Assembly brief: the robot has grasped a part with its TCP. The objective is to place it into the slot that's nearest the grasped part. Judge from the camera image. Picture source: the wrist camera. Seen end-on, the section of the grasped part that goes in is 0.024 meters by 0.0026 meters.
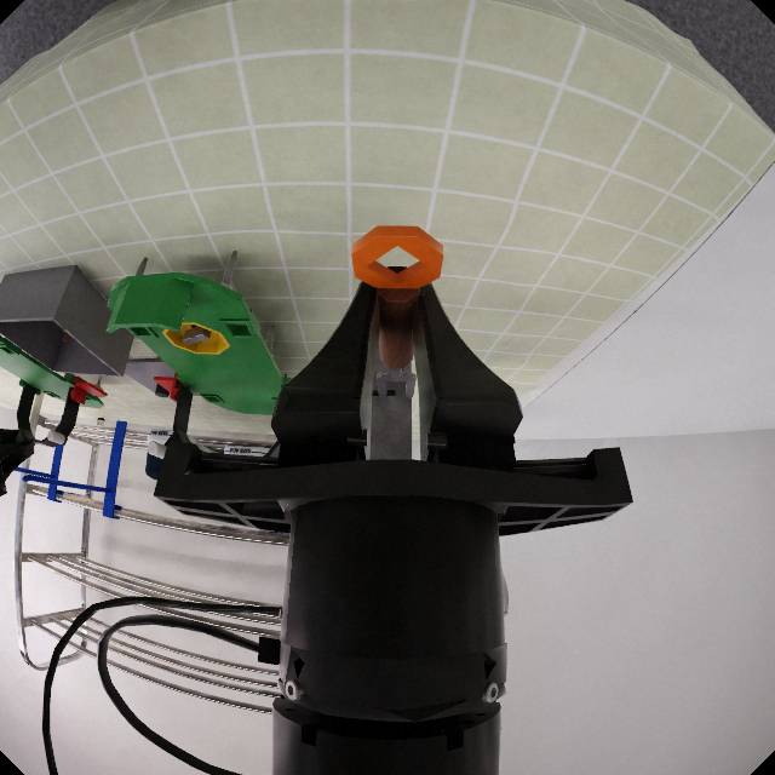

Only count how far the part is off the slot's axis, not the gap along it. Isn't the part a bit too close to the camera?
Yes

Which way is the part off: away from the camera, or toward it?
toward

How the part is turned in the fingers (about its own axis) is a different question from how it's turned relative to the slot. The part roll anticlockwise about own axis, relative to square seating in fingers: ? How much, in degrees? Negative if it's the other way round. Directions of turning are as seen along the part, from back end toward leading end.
0

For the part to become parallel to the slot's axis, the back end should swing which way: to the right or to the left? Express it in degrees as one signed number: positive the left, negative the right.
1

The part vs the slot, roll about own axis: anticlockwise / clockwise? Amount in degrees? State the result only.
0 deg

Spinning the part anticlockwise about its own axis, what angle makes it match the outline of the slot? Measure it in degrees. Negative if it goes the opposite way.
0

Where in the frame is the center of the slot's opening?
[377, 392]

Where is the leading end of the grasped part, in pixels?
[396, 397]

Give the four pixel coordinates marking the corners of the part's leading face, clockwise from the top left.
[380, 395], [412, 395], [412, 399], [380, 398]

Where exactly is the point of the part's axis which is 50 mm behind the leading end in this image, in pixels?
[396, 370]

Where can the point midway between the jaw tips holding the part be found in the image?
[397, 302]

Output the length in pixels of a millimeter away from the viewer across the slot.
1.3

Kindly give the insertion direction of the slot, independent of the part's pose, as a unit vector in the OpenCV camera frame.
[0.04, 0.35, 0.94]

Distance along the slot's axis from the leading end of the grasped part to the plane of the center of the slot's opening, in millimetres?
Unclear at this size: about 0 to 20 mm. A closer look would settle it.

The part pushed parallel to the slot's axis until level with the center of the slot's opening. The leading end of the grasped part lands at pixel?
[396, 397]
